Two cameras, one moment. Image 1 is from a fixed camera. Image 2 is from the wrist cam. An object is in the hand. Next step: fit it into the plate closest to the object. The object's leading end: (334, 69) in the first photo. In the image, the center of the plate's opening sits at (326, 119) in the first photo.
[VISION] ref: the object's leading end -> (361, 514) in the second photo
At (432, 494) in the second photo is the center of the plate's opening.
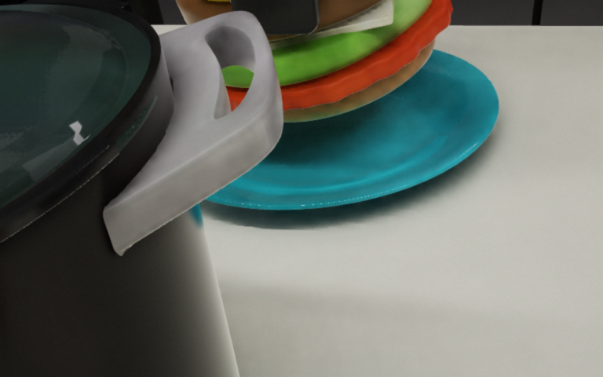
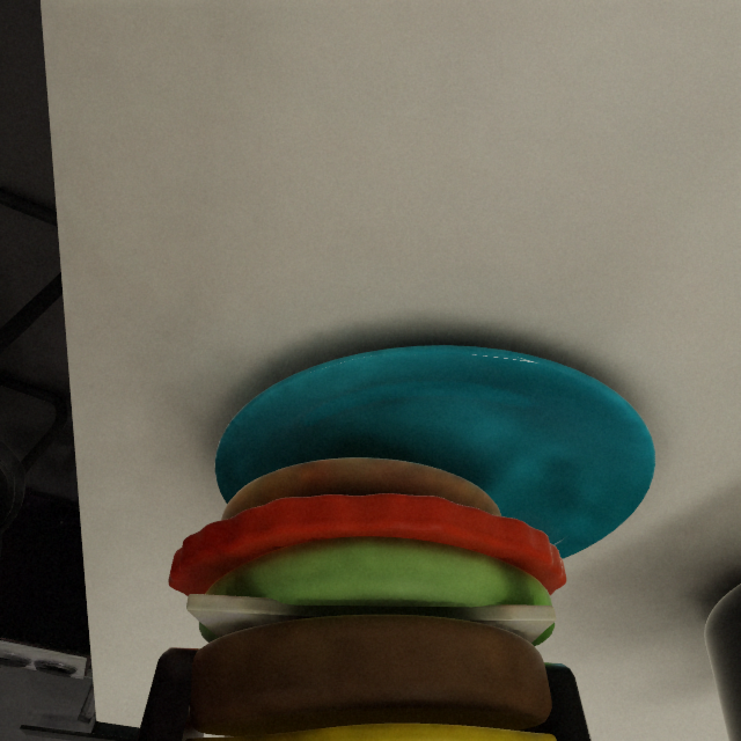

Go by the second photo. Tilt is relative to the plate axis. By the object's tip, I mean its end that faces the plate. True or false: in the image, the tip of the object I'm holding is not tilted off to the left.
False

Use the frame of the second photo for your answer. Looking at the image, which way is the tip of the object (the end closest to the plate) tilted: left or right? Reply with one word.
left

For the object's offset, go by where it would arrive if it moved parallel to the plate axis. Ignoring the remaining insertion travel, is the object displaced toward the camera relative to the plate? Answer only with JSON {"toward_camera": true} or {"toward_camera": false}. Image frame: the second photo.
{"toward_camera": true}

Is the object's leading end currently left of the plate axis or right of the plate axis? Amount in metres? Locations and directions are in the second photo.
Left, 0.0161 m

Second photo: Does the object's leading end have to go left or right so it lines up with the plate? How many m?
Right, 0.0161 m

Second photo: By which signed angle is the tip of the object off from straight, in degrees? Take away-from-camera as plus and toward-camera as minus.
-6°

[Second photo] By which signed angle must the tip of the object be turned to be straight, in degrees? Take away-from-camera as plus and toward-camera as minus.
+6°
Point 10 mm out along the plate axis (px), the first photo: (320, 87)
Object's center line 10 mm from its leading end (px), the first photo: (325, 40)
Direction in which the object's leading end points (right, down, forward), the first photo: [0.30, 0.80, 0.53]
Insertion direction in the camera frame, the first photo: [0.18, 0.86, 0.48]
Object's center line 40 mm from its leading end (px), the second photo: (361, 725)
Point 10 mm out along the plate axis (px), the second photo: (432, 533)
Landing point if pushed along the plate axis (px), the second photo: (364, 483)
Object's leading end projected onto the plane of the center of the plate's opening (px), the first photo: (339, 93)

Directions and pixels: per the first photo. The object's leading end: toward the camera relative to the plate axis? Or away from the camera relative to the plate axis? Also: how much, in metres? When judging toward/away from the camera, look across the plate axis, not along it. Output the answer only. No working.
Away, 0.0156 m

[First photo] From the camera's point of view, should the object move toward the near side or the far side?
Toward the near side.
